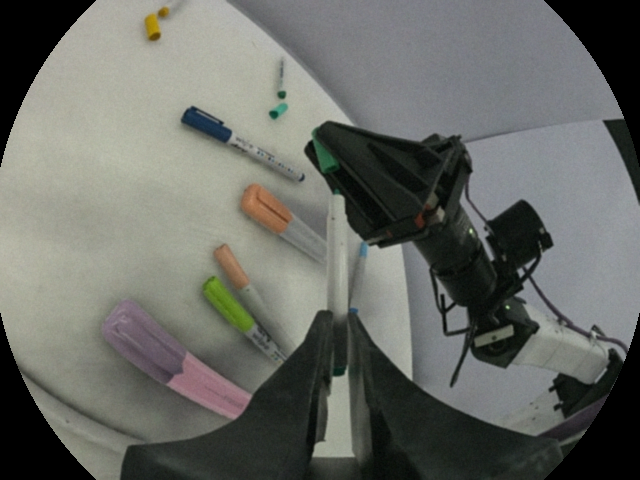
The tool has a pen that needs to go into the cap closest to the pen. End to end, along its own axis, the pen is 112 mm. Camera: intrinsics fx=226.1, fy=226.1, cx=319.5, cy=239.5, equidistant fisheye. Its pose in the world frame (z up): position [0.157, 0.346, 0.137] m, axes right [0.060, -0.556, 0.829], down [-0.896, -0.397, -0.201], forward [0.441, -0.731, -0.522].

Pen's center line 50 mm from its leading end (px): [337, 267]
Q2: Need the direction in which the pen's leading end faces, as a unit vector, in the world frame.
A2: [0.98, 0.17, 0.06]
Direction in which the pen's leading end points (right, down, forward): [0.01, -0.96, 0.28]
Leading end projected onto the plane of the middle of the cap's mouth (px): [331, 170]
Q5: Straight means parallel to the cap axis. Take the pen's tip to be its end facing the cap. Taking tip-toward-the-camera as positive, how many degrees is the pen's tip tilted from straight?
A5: -14 degrees
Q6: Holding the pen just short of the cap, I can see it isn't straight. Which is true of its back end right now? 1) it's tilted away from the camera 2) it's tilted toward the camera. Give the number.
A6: 2
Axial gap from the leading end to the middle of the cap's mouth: 13.6 mm
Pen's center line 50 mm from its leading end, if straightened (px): [357, 265]
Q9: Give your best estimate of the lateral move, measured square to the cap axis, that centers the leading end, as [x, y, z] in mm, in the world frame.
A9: [-0.6, 1.3, 0.6]
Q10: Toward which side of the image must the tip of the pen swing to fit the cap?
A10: Left
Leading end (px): [336, 189]
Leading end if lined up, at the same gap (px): [336, 188]
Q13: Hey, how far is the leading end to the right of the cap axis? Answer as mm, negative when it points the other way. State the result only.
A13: 0.0
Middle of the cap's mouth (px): [331, 169]
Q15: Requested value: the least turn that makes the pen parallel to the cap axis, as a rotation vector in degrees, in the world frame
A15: [-2, 6, 17]
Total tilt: 19°
